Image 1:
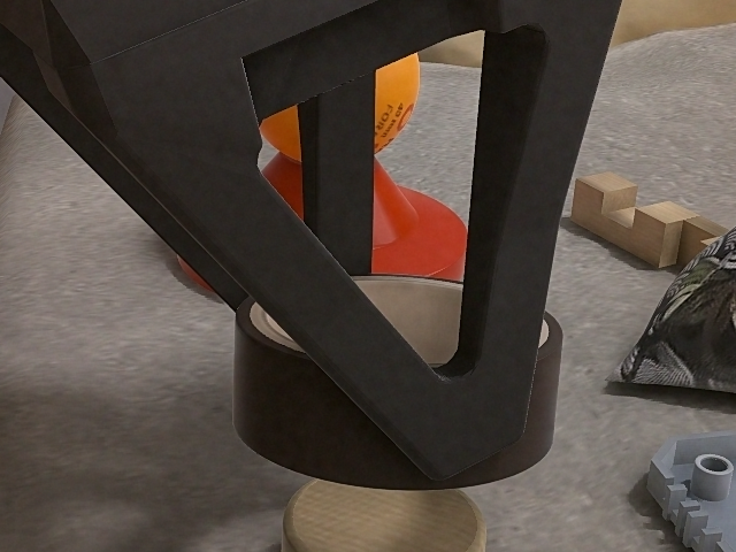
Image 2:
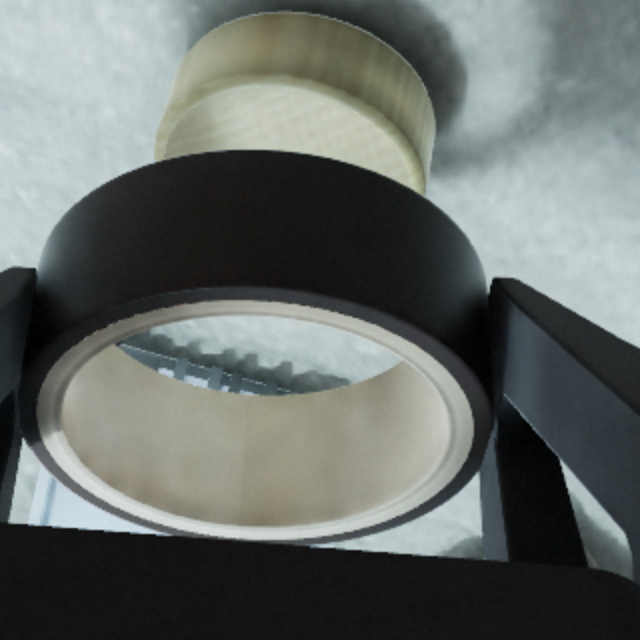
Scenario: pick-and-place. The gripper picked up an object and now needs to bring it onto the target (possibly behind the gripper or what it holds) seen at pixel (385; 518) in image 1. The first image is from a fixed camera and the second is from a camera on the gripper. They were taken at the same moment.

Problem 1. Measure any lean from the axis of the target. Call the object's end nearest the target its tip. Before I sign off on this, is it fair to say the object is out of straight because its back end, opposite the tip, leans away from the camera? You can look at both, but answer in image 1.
Yes
